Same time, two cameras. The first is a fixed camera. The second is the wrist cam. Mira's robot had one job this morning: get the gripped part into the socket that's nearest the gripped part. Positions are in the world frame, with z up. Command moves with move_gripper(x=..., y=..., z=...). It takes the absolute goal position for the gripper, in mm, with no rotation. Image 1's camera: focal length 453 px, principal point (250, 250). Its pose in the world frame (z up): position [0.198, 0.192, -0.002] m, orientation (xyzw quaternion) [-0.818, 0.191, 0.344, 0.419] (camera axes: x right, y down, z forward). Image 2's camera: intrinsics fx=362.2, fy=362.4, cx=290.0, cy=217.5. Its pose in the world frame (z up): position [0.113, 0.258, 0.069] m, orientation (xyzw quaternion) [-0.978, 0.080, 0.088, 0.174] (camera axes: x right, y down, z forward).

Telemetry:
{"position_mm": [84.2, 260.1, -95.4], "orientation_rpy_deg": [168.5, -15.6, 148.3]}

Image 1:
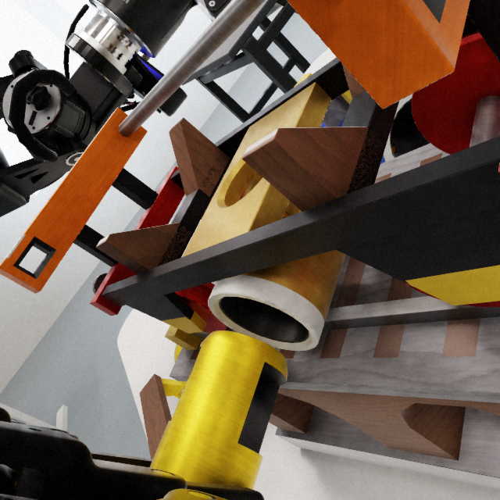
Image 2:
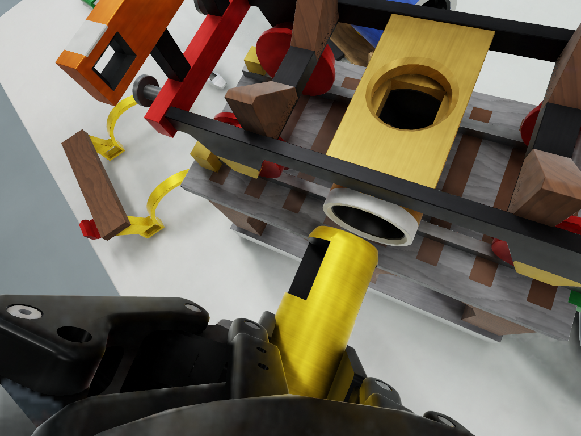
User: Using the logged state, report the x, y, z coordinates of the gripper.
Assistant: [84.2, 260.1, -95.4]

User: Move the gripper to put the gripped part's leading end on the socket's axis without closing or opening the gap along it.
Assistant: move_gripper(x=88.8, y=257.1, z=-93.3)

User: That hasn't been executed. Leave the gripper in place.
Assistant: move_gripper(x=84.2, y=260.1, z=-95.4)
